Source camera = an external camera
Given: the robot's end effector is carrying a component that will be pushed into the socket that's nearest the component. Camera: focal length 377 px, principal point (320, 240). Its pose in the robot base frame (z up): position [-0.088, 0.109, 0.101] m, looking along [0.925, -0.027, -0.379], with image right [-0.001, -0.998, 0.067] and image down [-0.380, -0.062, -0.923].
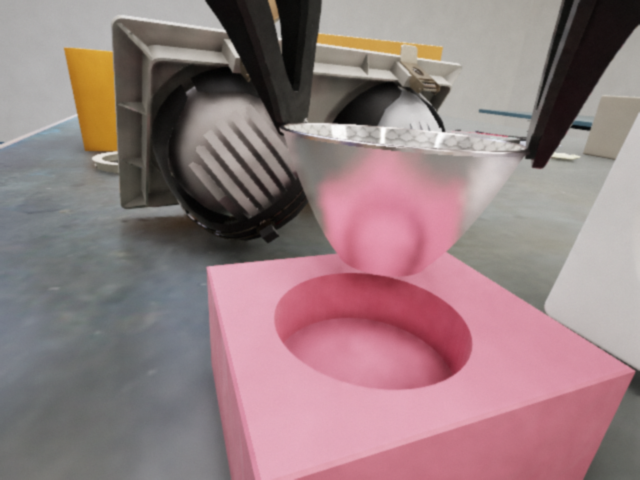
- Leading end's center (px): (381, 257)
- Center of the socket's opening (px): (370, 317)
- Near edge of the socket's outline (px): (360, 386)
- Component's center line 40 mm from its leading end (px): (398, 137)
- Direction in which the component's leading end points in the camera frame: [-0.07, 0.94, 0.35]
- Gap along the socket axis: 5.8 mm
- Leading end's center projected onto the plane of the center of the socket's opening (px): (379, 272)
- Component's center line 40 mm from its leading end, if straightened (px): (398, 138)
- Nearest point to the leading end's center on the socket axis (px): (373, 299)
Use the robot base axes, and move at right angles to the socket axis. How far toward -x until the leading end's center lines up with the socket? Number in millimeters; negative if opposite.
28.5
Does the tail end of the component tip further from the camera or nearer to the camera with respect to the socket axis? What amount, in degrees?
Further, 2.1°
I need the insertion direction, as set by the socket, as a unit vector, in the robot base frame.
[0.00, 0.00, -1.00]
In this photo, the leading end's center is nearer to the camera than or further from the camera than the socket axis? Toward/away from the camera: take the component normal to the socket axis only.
Further
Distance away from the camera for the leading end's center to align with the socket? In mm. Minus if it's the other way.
-29.2
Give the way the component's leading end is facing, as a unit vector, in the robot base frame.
[-0.04, 0.01, -1.00]
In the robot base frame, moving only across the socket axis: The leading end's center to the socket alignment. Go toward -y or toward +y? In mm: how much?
+y, 6.7 mm
